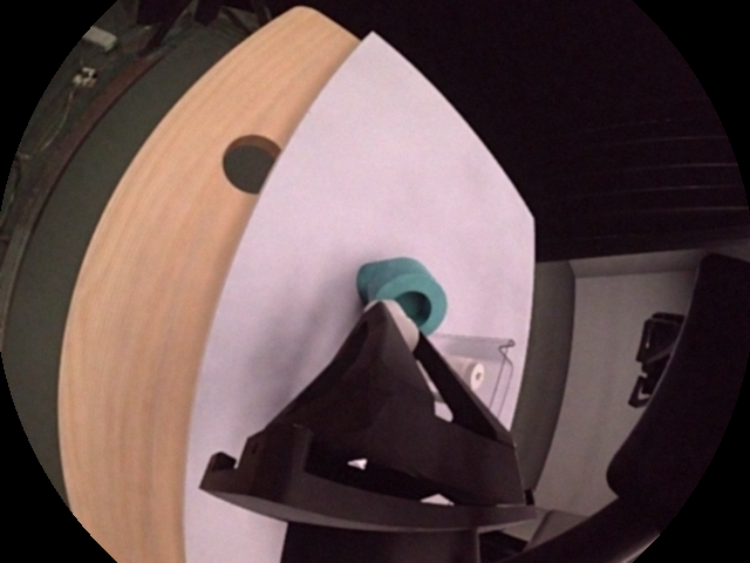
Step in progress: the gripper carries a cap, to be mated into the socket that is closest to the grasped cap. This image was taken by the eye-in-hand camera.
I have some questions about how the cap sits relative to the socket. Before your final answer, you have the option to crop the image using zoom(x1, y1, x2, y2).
zoom(290, 200, 460, 370)
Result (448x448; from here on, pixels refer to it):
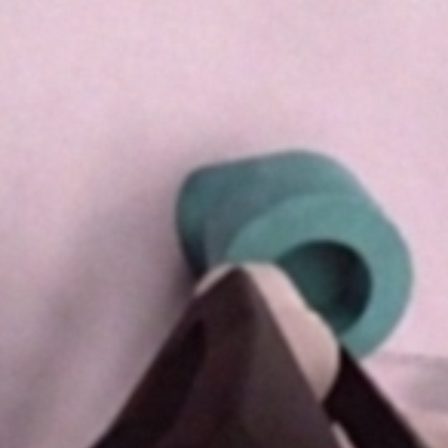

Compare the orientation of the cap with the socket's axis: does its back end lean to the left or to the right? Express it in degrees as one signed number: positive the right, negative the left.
5

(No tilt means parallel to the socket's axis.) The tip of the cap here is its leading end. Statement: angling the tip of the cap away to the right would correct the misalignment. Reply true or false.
true

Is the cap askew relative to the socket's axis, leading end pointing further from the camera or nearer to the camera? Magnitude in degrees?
further, 3°

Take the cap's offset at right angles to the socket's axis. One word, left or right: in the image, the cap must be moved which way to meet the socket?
right

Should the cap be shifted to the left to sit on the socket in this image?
No
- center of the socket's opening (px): (317, 293)
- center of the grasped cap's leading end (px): (243, 311)
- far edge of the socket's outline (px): (330, 339)
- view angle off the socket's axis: 31°
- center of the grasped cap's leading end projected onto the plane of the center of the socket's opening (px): (242, 303)
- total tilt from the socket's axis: 6°
